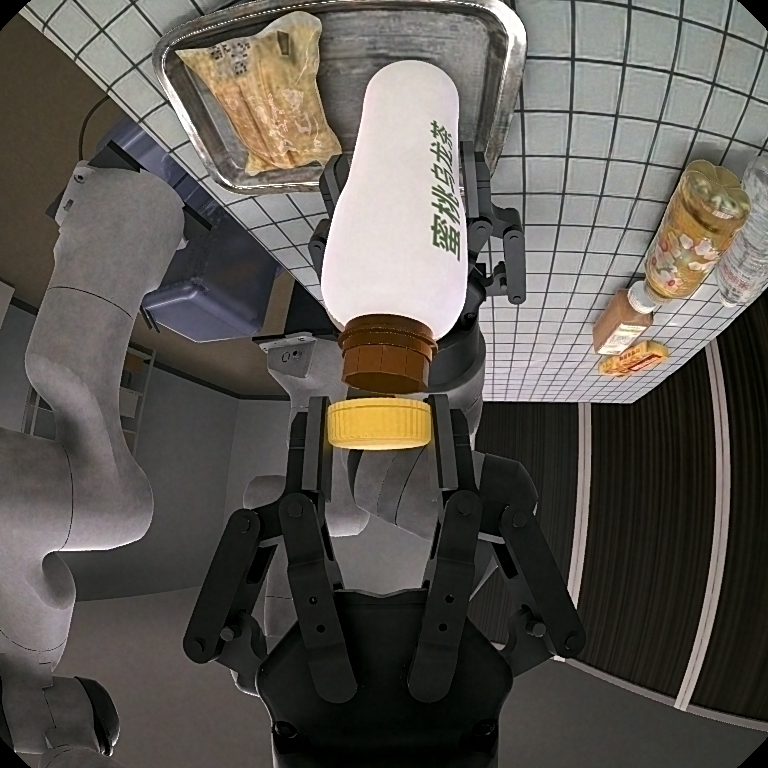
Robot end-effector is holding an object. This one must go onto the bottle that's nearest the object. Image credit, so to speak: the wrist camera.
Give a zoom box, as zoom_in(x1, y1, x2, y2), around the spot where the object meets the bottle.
zoom_in(320, 320, 480, 480)
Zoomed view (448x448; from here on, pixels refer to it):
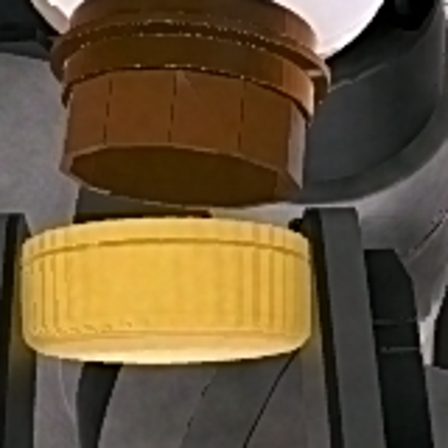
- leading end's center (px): (165, 250)
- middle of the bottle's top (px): (178, 180)
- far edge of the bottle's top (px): (175, 207)
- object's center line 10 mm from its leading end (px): (166, 322)
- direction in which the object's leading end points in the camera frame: [-0.02, -0.96, 0.27]
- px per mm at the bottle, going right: 7.2
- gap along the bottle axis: 10.1 mm
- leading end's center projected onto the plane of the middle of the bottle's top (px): (172, 179)
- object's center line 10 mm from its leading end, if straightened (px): (158, 322)

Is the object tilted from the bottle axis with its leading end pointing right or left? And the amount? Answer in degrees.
6 deg left

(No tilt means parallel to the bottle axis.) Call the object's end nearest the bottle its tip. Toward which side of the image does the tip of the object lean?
Left

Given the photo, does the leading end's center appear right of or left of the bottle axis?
left

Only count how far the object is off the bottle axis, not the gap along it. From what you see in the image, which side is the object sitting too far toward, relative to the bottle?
The left
